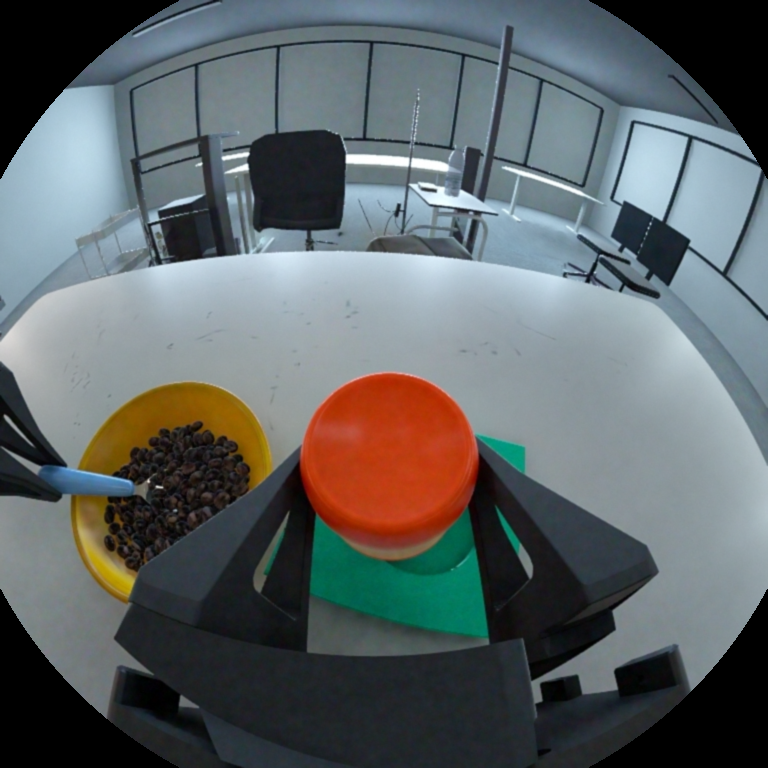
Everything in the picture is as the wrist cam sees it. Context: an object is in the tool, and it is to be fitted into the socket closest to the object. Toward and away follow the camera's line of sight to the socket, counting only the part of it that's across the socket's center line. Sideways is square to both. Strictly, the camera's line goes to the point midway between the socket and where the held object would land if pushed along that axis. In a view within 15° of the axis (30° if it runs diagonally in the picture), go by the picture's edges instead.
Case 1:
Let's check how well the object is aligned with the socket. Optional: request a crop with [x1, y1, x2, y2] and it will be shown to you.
[180, 260, 560, 640]
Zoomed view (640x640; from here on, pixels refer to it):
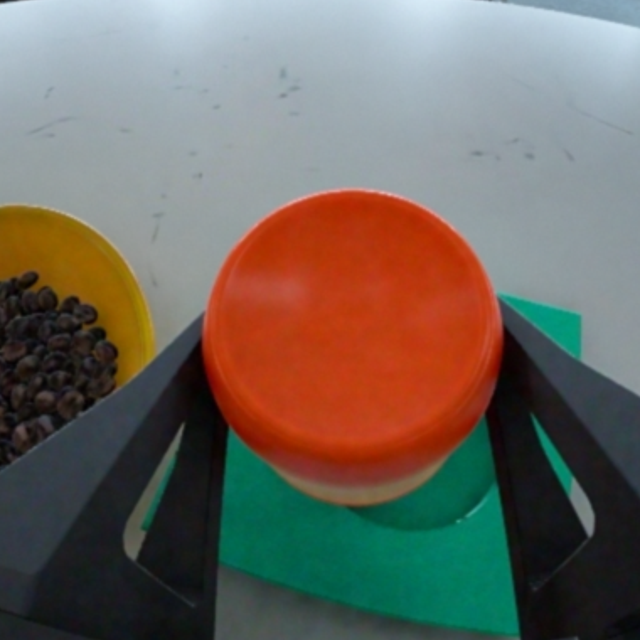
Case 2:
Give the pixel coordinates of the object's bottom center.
(356, 399)
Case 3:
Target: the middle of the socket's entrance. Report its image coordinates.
(414, 430)
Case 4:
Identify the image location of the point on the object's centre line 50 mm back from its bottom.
(354, 363)
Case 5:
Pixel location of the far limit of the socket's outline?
(447, 348)
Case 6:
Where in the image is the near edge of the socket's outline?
(372, 522)
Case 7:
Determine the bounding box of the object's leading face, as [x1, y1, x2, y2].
[250, 300, 463, 505]
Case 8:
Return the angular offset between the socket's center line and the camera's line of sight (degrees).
21°
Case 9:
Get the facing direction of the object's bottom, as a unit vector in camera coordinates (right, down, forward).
[0.03, 0.52, 0.85]
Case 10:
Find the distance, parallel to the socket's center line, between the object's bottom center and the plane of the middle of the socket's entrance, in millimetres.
10.0 mm
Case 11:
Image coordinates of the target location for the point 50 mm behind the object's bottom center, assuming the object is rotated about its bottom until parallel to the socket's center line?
(376, 325)
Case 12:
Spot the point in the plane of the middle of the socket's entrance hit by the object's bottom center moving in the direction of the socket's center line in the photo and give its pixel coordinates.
(353, 409)
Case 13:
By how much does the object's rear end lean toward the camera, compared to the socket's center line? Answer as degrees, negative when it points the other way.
13
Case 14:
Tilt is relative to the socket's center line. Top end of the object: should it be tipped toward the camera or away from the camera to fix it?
away
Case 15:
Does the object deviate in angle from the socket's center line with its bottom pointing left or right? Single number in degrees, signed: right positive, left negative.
1
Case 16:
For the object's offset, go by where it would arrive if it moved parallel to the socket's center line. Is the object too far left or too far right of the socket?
left
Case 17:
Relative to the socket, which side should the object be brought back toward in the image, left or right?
Right
